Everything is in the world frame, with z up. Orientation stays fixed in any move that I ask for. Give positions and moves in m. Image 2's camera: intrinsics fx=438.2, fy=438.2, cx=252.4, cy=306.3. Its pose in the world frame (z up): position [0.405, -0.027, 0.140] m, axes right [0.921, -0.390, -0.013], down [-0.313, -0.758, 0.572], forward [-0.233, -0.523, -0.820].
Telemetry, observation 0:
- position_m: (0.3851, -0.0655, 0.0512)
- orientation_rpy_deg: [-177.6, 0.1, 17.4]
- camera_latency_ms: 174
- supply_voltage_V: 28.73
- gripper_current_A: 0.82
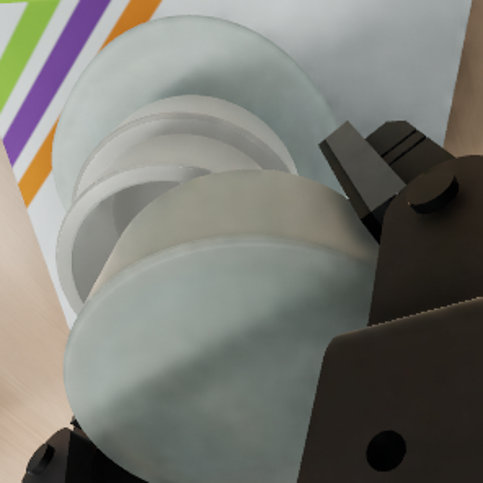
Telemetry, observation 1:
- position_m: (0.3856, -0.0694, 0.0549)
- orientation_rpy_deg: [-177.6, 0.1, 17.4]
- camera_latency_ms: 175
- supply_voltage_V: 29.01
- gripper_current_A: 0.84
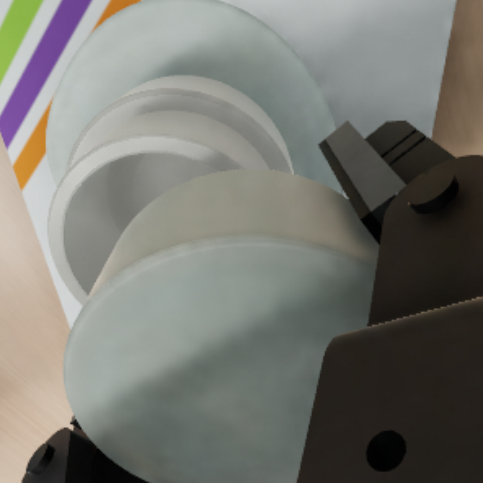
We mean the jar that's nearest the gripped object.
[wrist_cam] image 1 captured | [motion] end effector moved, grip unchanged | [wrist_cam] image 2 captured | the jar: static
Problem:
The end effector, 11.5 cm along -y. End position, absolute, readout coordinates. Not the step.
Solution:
(0.3856, -0.1844, 0.0549)
